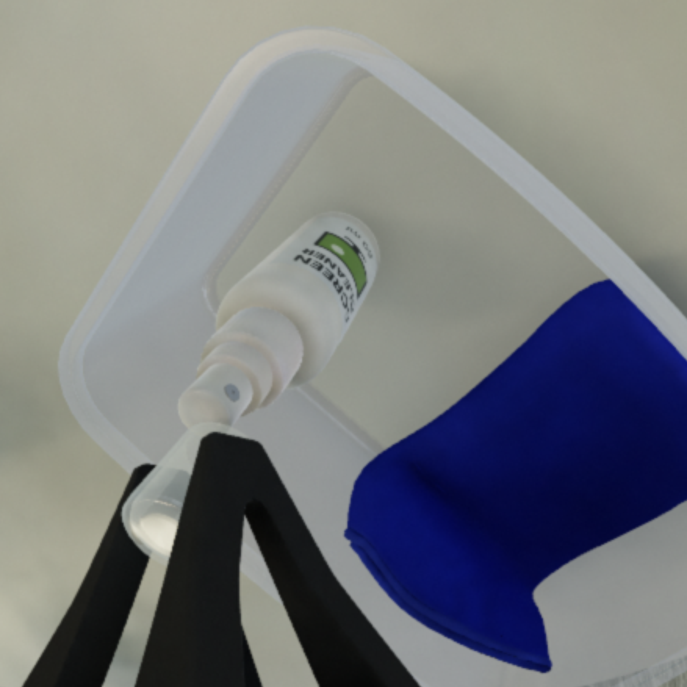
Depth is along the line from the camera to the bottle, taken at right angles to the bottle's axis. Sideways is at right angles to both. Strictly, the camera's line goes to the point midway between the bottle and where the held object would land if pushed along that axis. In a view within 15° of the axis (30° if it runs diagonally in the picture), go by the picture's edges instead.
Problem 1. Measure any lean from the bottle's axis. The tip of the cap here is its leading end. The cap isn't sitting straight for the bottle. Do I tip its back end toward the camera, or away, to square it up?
Toward

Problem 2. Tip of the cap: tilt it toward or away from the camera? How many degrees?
Away, 3.6°

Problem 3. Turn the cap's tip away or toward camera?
away

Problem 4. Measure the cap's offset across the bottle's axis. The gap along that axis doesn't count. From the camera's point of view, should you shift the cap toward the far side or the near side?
The near side

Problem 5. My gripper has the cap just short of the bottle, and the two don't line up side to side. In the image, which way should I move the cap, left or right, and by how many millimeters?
Left, 10.2 mm

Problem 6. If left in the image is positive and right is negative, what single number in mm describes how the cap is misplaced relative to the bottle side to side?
-10.2 mm
